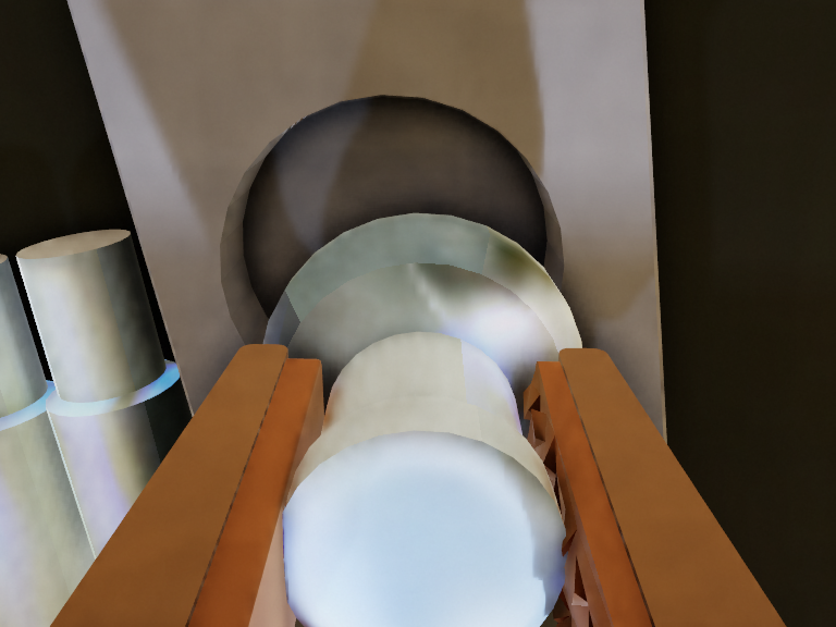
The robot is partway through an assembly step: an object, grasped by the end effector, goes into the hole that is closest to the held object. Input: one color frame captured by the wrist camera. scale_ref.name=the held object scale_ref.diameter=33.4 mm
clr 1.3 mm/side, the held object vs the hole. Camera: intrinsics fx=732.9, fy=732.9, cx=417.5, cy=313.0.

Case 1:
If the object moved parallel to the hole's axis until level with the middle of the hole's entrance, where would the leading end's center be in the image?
[421, 362]

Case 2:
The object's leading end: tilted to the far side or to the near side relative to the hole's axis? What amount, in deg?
far side, 1 degree

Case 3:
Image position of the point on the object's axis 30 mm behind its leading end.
[421, 533]

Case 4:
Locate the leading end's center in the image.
[421, 365]

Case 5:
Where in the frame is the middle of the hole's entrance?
[392, 273]

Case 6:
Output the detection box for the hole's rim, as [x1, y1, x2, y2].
[221, 94, 564, 426]

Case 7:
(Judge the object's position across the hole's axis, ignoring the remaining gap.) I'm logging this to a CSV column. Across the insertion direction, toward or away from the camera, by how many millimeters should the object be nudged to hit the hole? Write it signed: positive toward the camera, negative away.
10

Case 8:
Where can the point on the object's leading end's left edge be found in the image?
[267, 360]

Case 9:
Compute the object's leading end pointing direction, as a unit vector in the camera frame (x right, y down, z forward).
[0.01, -0.32, 0.95]

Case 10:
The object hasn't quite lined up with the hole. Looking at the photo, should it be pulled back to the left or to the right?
It should be pulled back to the left.

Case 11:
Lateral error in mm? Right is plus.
3 mm

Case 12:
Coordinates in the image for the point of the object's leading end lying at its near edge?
[428, 212]

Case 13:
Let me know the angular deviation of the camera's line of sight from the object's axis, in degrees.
23 degrees

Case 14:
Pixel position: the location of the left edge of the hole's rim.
[219, 268]

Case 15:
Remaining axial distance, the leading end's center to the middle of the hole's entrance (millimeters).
1 mm
